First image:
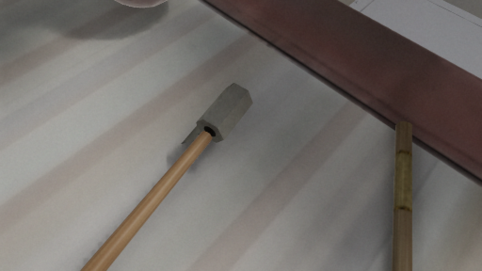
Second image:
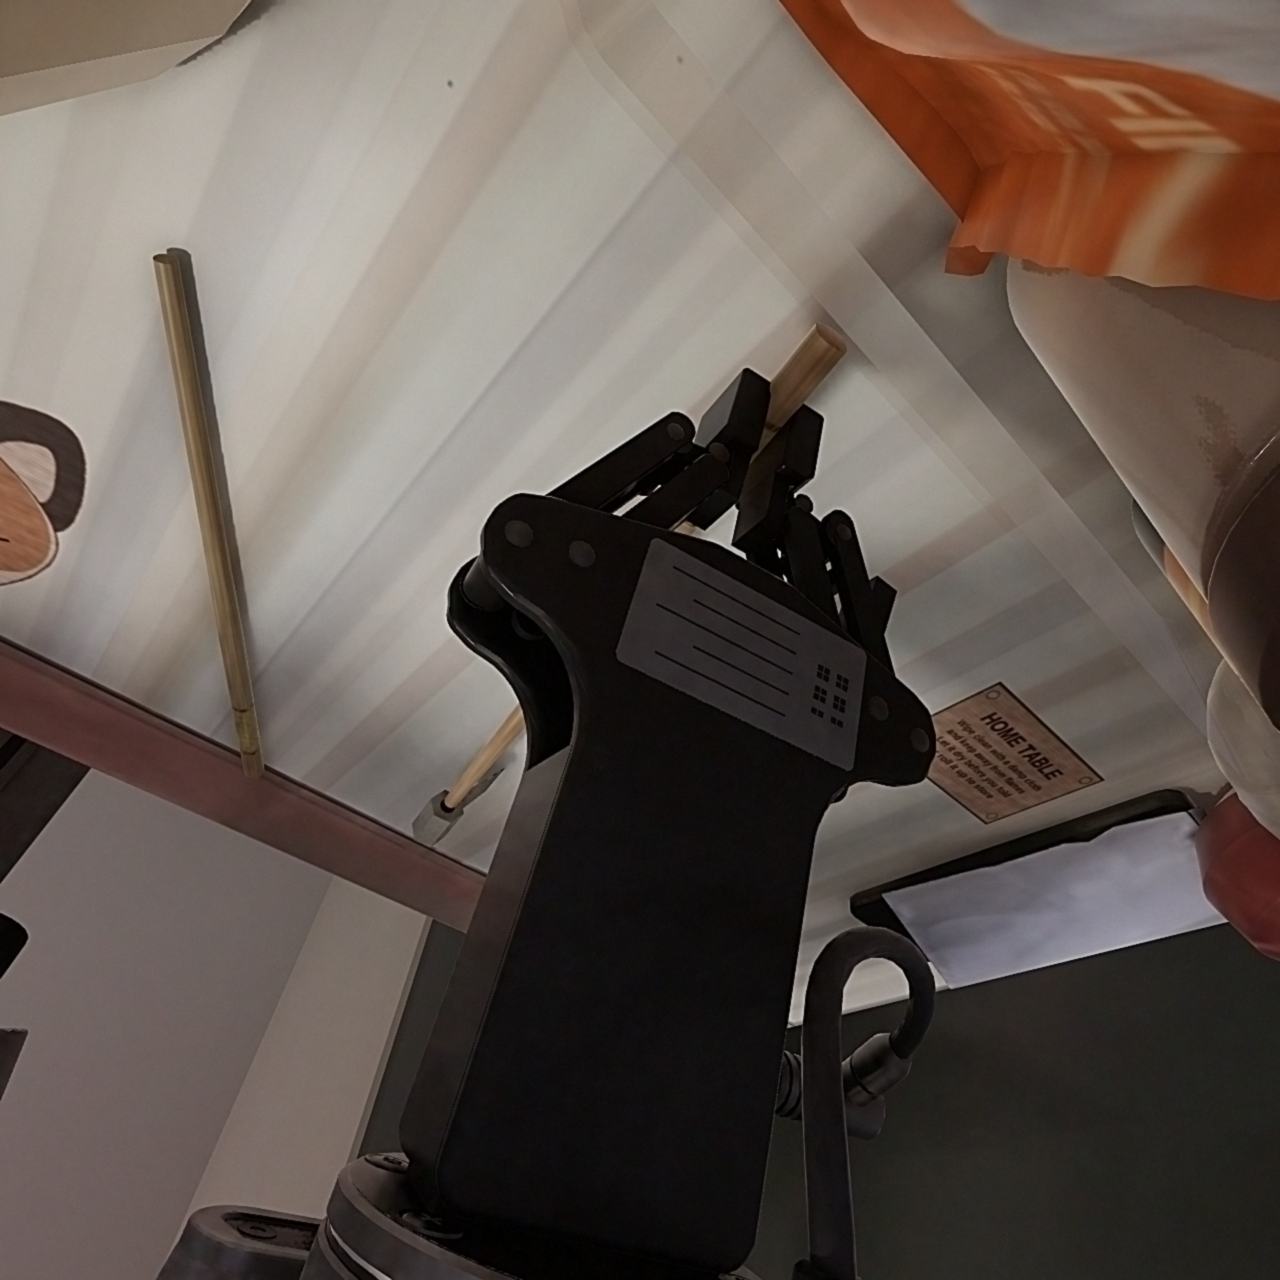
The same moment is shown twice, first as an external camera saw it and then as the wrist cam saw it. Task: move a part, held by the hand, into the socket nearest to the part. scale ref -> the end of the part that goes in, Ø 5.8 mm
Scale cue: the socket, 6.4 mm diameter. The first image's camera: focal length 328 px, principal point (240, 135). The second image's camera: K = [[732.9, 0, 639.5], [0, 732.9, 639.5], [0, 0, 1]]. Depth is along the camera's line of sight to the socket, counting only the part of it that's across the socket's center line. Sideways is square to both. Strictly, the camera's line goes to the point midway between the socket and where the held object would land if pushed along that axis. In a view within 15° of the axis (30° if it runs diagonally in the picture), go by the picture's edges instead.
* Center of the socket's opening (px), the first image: (209, 131)
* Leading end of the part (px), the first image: (207, 135)
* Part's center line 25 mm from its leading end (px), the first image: (172, 176)
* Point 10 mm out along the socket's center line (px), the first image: (196, 147)
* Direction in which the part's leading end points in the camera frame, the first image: [0.51, -0.67, 0.54]
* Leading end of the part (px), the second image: (450, 801)
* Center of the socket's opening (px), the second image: (447, 805)
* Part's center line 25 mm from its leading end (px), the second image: (470, 777)
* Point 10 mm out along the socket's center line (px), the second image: (456, 795)
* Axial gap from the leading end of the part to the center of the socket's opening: 1.4 mm
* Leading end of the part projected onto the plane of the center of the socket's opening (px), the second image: (449, 803)
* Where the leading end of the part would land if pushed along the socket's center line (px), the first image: (209, 132)

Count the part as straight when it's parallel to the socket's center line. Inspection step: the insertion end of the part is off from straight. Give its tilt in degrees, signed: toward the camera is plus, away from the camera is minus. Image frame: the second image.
-4°

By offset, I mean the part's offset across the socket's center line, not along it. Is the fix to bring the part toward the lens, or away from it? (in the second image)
Toward the lens, 1.5 mm.

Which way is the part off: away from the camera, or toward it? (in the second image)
away
